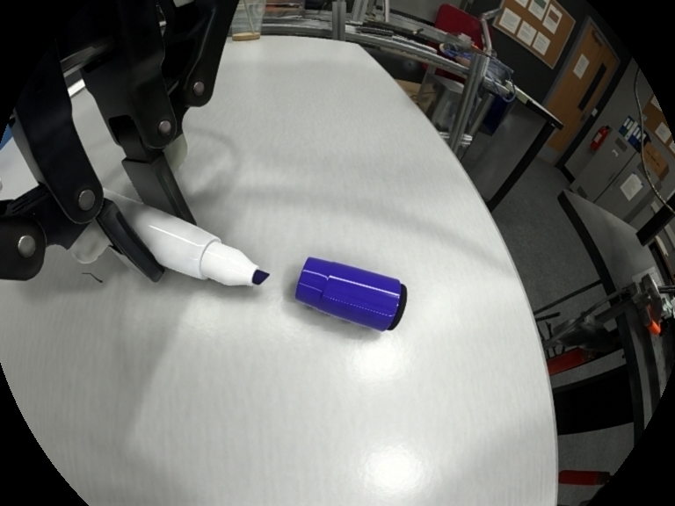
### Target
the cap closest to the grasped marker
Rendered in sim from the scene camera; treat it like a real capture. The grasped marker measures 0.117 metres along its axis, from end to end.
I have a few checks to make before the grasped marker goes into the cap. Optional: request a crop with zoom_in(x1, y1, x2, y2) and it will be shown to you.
zoom_in(170, 200, 310, 340)
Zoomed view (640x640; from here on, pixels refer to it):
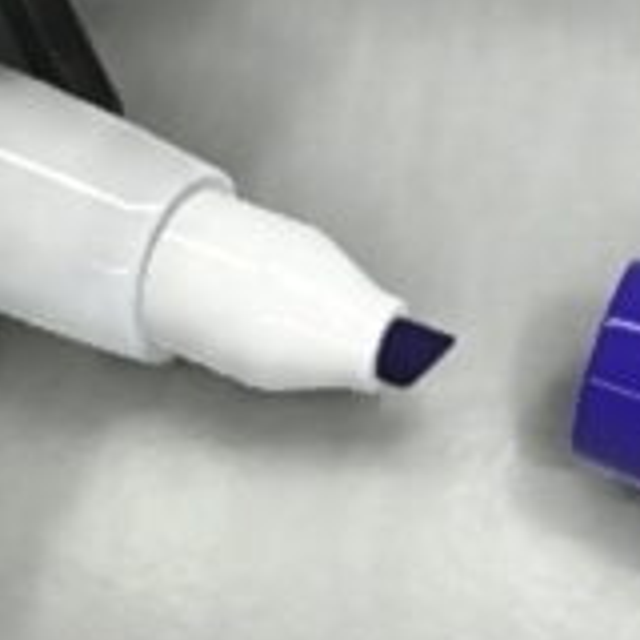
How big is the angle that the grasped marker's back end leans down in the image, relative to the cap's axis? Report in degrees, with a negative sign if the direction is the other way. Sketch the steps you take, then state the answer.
Leading end at (451, 358)
30 mm back along its center line: (103, 220)
If it were straight, that would be at (103, 225)
The difference has a component of 4.4 px up in the image
At about 13.24 px/mm, that's 4.4 / 13.24 = 0.3 mm
Its back end leans asin(0.3 / 30) = 1° that way, so its leading end points down in the image
Final answer: -1
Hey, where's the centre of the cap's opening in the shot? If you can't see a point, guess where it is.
(602, 356)
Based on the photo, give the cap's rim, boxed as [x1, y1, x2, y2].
[573, 270, 631, 440]
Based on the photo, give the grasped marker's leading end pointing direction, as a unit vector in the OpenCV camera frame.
[0.95, 0.32, 0.00]
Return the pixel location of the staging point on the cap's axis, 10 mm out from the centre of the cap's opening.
(470, 311)
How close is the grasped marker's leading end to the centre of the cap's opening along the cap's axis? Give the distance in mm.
9.7 mm
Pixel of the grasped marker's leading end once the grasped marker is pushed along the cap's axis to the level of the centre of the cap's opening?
(583, 404)
